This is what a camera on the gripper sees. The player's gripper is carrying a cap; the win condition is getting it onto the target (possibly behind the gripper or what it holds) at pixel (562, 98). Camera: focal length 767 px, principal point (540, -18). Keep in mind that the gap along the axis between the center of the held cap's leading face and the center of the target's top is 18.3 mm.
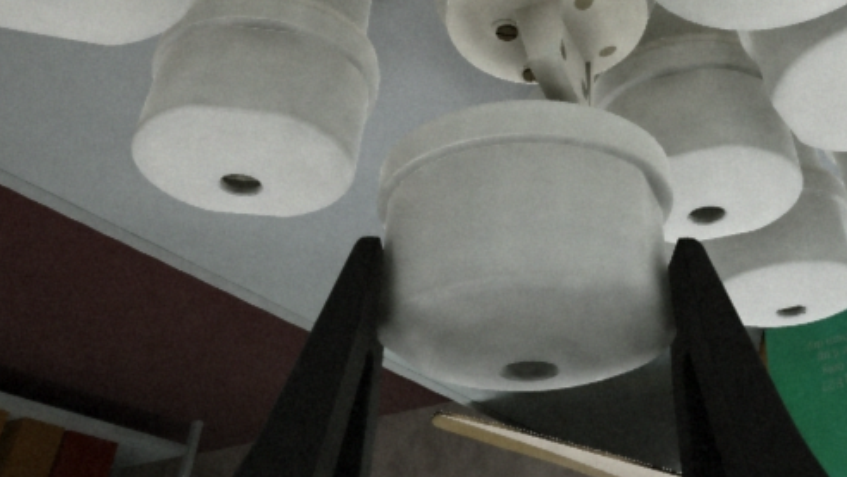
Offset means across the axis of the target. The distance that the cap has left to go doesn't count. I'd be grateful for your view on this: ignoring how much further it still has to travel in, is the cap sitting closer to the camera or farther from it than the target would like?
closer
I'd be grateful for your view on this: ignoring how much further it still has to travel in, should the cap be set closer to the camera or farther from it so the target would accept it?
farther
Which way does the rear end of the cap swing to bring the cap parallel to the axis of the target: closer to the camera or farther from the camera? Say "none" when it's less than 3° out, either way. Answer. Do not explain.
none
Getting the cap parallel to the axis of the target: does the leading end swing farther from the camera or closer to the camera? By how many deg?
1° farther
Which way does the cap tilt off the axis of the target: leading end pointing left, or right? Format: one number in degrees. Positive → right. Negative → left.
0
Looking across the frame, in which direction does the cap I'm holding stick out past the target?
To the left.
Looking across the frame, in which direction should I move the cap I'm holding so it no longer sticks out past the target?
To the right.
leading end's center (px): (525, 182)
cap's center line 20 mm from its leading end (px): (527, 295)
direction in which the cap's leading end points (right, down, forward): [-0.03, -0.72, 0.69]
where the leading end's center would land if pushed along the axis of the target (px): (524, 97)
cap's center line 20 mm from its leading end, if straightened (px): (527, 295)
